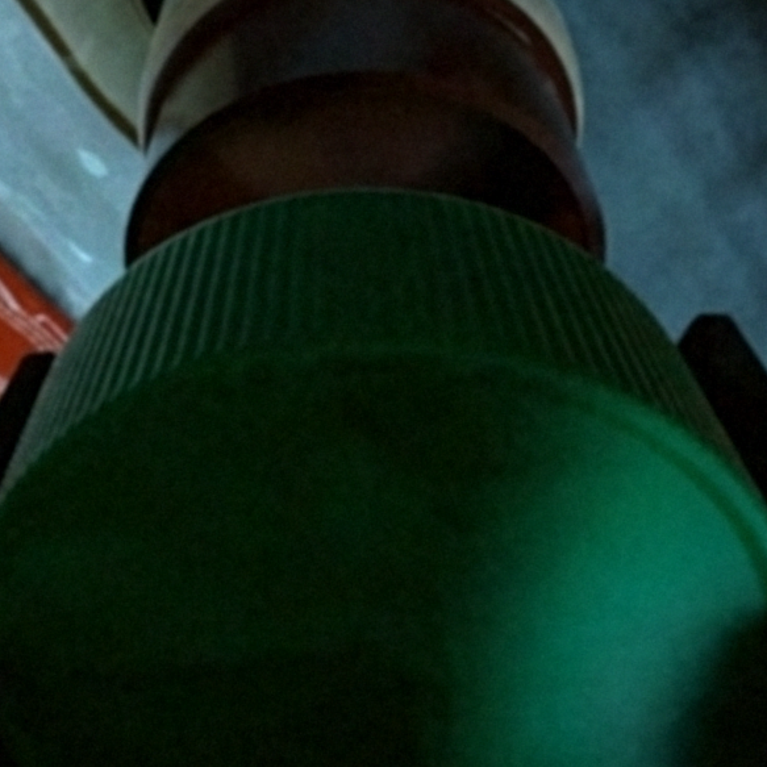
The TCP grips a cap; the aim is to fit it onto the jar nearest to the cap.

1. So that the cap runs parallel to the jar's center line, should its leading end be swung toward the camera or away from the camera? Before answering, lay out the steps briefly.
If it were straight, the cap would be seen about 55° from end-on
It's seen about 41° from end-on
Its tail end leans 55 - 41 = 14° toward the camera, so its leading end points away from the camera
=> Toward
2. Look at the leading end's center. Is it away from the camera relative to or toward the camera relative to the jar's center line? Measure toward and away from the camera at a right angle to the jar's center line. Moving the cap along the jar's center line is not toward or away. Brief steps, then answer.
Leading end at (357, 489), jar at (357, 283)
Gap along the axis ≈ 27.4 mm
Pushed straight on, it lands at (353, 307)
Its miss has a component of 24.1 px away from the camera
Scale that way ≈ 5.86 px/mm
Offset = 24.1 / 5.86 = 4.1 mm
=> Away
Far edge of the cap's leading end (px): (365, 705)
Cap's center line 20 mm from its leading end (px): (365, 647)
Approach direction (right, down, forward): [0.06, -0.68, 0.73]
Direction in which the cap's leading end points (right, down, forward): [0.07, -0.47, 0.88]
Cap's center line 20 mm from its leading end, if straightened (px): (362, 680)
